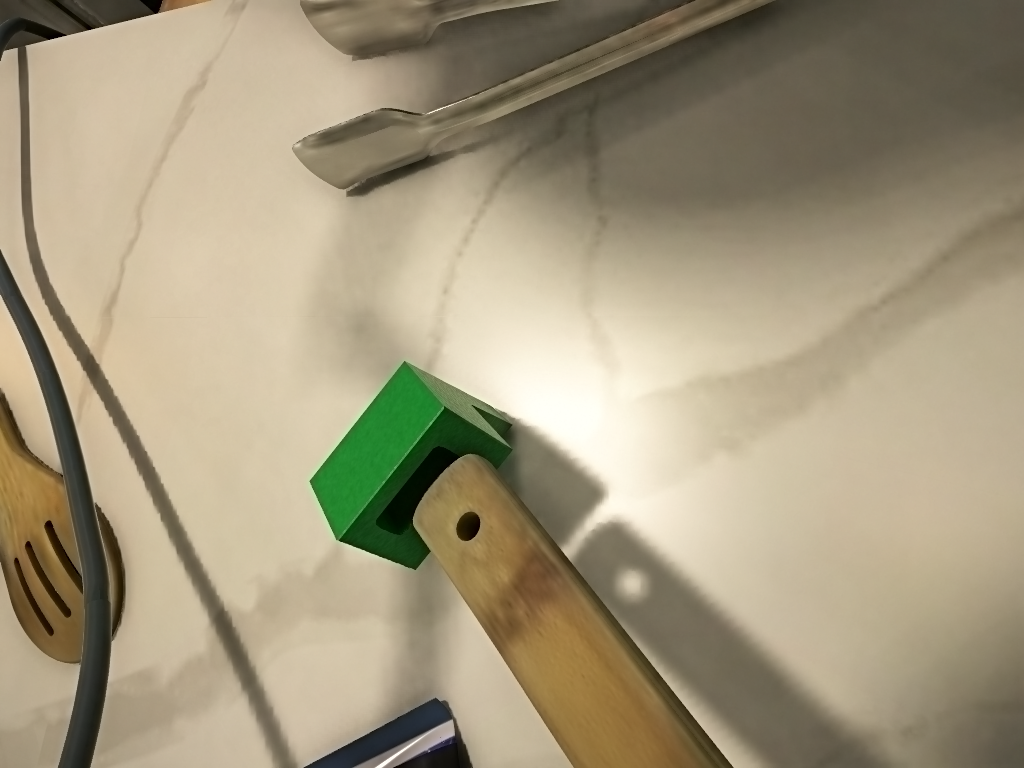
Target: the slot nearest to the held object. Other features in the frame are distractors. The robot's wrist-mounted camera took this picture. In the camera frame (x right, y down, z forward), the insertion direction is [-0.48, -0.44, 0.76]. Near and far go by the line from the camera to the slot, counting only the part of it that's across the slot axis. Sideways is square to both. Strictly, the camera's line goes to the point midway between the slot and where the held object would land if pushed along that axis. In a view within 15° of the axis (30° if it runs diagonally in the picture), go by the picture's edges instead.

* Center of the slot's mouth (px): (419, 491)
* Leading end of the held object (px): (443, 483)
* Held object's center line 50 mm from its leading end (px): (547, 625)
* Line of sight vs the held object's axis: 49 deg
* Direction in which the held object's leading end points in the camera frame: [-0.52, -0.51, 0.69]
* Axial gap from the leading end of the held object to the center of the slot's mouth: 2.6 mm
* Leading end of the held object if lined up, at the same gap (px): (422, 496)
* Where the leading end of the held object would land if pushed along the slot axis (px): (439, 478)

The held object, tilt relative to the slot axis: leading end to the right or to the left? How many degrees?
0 deg

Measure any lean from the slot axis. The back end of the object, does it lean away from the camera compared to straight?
Yes

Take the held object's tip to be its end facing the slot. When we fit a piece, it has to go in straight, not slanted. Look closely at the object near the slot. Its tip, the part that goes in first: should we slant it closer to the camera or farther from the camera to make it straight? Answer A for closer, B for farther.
B

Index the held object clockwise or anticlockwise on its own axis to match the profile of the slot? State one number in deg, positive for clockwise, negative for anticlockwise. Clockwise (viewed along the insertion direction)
0

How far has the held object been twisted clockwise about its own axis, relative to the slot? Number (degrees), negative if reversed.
0
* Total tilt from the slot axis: 6 deg
